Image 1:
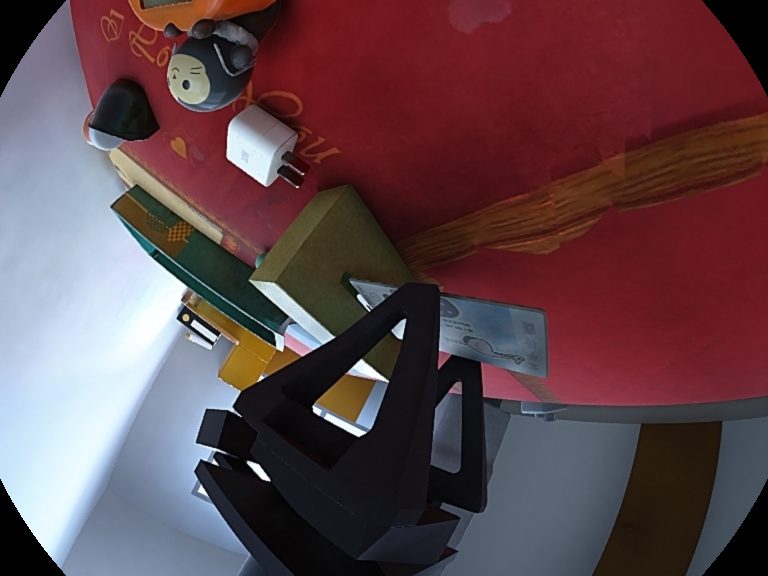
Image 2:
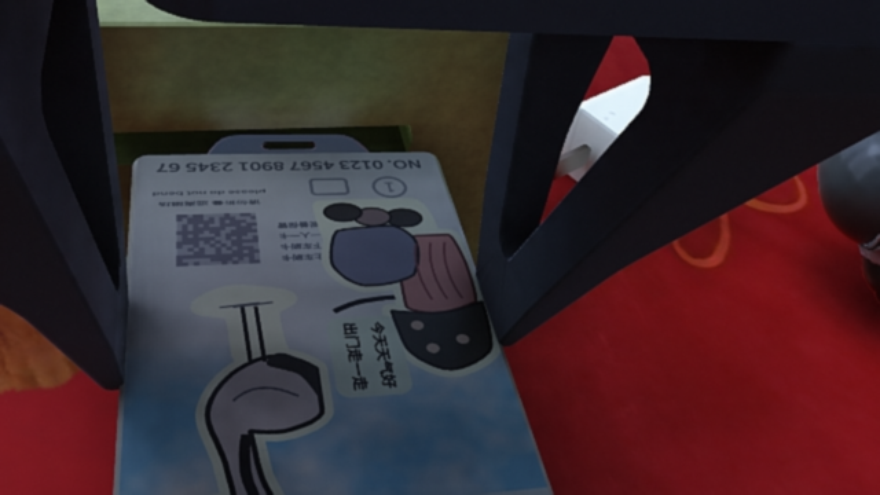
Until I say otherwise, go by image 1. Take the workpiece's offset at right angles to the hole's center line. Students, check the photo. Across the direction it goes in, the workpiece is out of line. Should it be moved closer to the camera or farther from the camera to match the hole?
Farther
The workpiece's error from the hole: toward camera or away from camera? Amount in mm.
Toward camera, 7 mm.
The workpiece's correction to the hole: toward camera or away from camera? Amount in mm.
Away from camera, 7 mm.
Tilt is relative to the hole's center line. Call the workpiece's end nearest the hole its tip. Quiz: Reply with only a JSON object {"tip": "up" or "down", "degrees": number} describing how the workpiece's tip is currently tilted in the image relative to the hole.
{"tip": "up", "degrees": 4}
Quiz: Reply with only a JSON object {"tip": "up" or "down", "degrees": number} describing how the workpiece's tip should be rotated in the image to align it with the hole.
{"tip": "down", "degrees": 4}
